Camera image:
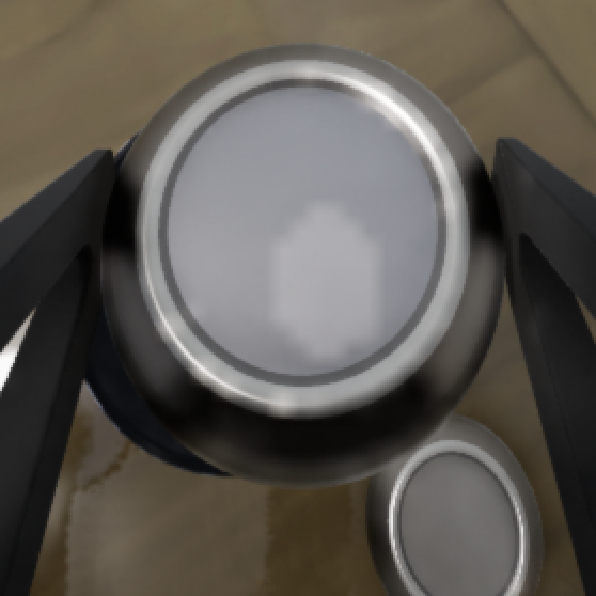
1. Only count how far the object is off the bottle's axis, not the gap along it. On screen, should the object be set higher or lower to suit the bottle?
lower
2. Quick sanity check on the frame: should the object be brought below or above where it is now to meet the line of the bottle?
Below
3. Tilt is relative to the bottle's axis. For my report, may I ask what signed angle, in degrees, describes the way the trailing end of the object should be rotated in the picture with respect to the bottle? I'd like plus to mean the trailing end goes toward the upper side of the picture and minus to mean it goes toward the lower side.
-6°
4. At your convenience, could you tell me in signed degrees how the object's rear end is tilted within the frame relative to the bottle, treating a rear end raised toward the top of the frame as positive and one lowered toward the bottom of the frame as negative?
+6°
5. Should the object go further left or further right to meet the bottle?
left
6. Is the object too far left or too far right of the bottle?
right
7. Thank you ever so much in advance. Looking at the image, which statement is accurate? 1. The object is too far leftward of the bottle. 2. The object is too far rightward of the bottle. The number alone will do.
2
